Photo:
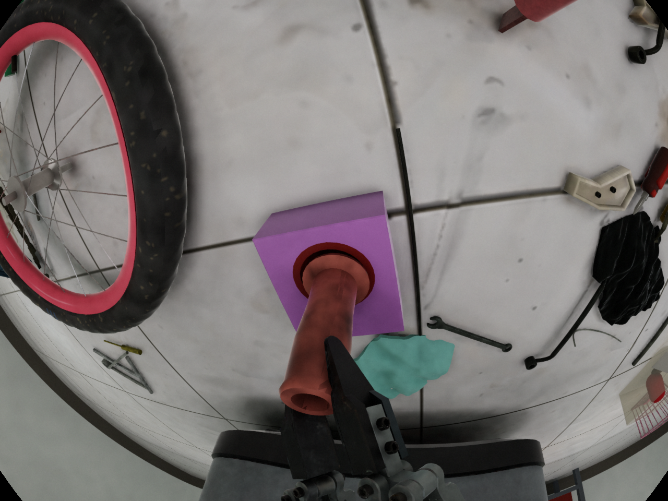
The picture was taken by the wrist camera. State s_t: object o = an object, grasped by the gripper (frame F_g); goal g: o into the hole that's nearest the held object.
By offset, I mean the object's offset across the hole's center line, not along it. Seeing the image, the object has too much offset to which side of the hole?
The right
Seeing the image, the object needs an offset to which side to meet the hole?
The left
